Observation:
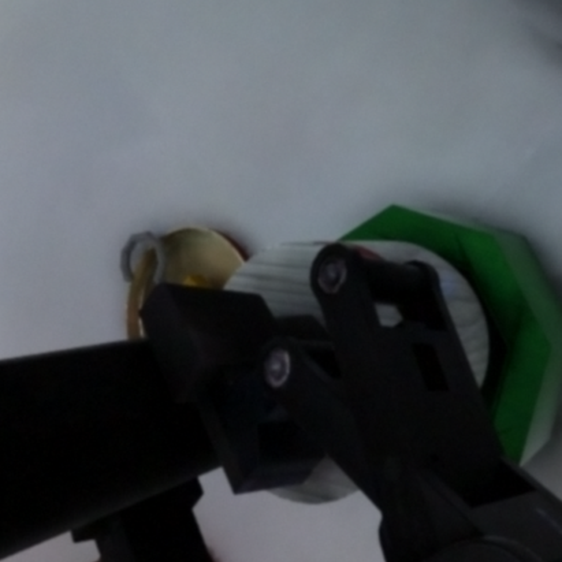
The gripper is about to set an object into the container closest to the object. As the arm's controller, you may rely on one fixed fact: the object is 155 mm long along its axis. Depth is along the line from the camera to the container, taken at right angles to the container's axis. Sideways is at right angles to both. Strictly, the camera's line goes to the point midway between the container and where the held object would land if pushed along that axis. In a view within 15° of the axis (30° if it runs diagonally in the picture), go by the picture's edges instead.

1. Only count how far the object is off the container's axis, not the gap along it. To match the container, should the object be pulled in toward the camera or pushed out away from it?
Pushed out
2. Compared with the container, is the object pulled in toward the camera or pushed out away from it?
Pulled in
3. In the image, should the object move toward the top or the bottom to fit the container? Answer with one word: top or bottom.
bottom
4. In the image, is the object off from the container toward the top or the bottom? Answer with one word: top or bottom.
top
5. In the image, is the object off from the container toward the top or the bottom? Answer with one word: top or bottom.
top
